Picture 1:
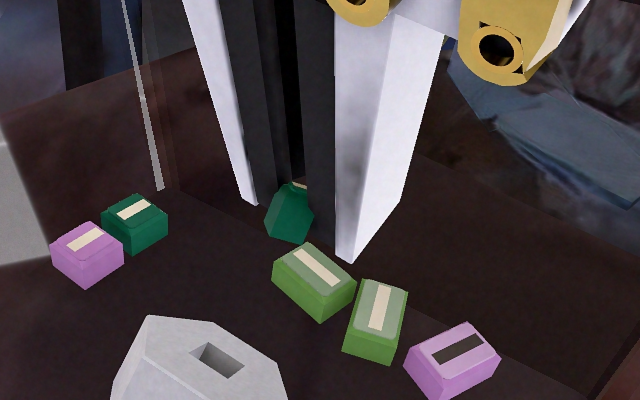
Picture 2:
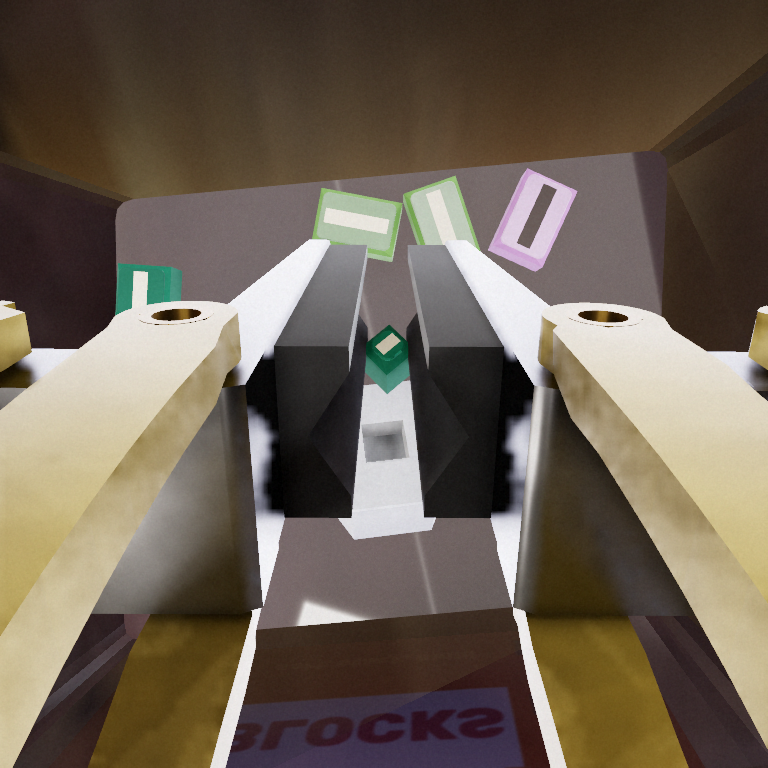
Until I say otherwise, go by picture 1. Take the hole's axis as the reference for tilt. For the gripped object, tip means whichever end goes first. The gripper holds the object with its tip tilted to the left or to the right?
The tip is tilted to the right.
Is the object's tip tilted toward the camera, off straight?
No.
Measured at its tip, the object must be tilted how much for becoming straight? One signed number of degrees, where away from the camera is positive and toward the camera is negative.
-9°
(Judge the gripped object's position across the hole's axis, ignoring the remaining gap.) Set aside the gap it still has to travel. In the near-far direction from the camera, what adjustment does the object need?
Move it farther from the camera.
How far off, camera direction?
1.7 mm too close to the camera.
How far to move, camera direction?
1.7 mm away from the camera.
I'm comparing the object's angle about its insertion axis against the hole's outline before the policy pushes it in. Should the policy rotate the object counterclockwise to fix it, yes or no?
No.
